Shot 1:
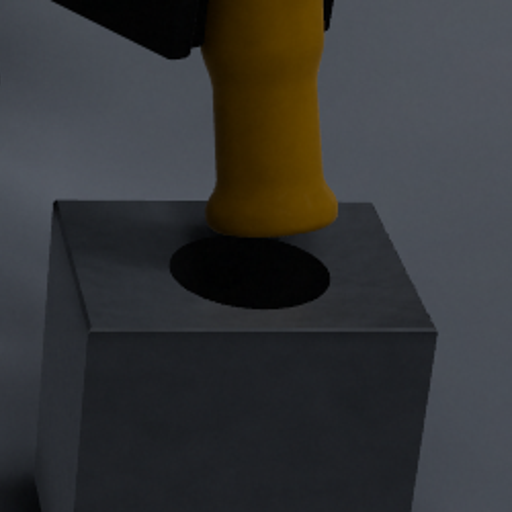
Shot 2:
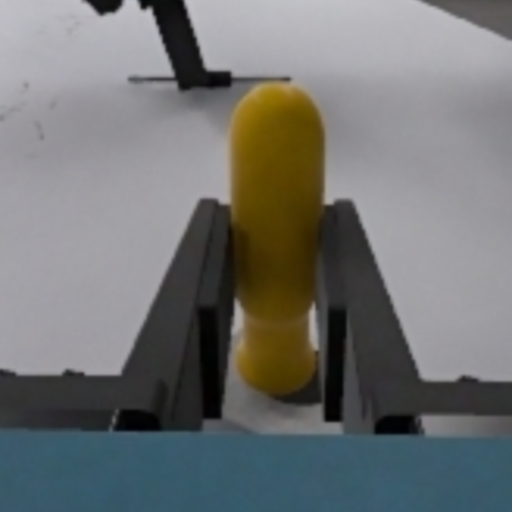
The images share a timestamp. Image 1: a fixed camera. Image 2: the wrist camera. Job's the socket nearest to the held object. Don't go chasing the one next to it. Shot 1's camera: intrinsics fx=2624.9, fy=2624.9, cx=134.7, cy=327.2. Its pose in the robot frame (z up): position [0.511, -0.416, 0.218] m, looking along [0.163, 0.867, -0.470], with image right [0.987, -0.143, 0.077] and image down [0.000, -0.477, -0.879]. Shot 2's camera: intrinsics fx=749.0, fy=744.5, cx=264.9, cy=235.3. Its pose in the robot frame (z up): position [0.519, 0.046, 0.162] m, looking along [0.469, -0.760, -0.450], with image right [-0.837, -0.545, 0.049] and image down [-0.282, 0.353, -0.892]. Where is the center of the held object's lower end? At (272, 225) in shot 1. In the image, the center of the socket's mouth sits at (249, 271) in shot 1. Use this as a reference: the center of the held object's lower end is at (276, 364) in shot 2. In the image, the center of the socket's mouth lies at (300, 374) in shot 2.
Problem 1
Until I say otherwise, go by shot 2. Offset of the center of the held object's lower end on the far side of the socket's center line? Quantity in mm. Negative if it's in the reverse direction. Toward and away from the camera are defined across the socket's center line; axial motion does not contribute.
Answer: -2.9
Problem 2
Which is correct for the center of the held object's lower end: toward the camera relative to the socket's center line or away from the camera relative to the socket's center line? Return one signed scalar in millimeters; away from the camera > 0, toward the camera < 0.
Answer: -2.9
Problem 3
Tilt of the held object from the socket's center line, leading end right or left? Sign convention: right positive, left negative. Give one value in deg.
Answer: 1.9
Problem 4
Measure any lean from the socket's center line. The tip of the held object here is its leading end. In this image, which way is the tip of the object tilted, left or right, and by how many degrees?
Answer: Right, 1.9 degrees
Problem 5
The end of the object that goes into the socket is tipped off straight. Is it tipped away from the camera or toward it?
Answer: away
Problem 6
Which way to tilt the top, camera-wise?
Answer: Away from the camera.
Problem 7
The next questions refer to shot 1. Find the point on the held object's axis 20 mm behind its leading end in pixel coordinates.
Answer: (264, 88)
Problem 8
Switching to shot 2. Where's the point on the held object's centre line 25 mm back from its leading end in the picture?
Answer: (276, 294)
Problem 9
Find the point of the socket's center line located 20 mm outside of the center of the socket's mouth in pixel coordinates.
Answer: (305, 306)
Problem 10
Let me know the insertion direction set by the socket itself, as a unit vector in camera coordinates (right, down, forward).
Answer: [-0.05, 0.89, 0.45]
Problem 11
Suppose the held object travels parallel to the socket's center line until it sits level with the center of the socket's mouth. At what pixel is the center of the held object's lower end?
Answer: (275, 380)
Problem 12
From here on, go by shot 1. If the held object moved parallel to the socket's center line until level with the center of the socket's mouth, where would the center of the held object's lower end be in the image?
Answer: (269, 254)
